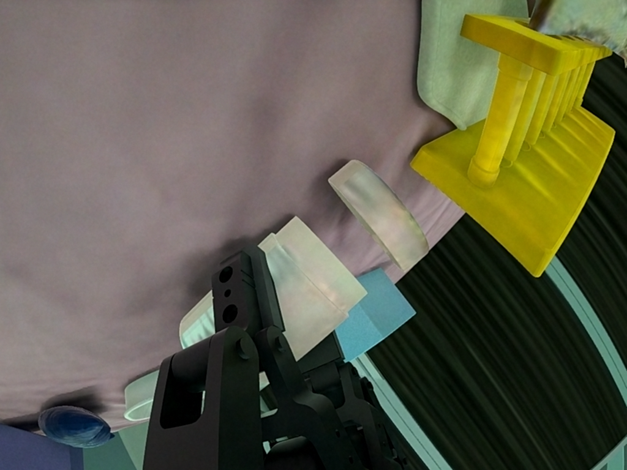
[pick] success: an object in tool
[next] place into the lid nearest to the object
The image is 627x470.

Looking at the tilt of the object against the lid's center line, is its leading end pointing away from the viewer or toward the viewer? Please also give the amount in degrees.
Away, 8°

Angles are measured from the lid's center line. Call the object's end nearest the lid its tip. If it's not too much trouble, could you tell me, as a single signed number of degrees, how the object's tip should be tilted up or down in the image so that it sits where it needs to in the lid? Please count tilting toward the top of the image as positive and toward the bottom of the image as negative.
-4°

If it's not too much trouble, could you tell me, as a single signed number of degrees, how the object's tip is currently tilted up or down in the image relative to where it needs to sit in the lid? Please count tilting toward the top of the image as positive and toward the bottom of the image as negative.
+4°
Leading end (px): (331, 254)
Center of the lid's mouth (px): (366, 226)
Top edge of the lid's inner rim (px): (330, 183)
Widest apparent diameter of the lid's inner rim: 113 px
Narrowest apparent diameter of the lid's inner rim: 5 px
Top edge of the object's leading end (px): (296, 216)
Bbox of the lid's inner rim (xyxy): [330, 182, 401, 270]
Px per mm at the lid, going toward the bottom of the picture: 2.4
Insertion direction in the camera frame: [0.76, -0.63, -0.12]
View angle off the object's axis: 88°
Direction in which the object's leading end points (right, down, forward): [0.73, -0.68, 0.03]
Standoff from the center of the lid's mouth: 19.4 mm
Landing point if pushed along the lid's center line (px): (365, 226)
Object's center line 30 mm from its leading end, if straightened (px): (281, 295)
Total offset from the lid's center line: 5.8 mm
